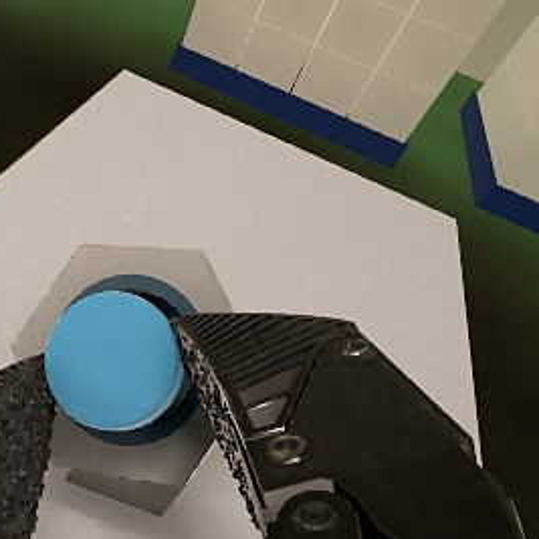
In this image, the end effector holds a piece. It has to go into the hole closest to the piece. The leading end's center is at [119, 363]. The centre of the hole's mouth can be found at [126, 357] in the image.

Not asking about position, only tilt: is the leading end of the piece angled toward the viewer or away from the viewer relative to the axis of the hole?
away
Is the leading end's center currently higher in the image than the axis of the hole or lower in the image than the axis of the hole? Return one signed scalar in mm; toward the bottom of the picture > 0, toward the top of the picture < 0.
1.6
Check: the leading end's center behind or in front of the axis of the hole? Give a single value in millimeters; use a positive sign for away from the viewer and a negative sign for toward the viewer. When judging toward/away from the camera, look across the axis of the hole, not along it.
-1.0
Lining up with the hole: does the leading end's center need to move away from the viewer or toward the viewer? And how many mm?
away, 1.0 mm
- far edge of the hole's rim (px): [62, 355]
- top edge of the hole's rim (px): [129, 288]
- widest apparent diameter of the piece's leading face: 131 px
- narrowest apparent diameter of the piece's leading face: 125 px
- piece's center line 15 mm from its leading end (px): [110, 357]
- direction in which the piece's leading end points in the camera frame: [0.12, 0.29, 0.95]
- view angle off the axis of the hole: 16.3°
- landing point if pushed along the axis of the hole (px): [130, 363]
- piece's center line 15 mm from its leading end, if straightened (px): [101, 362]
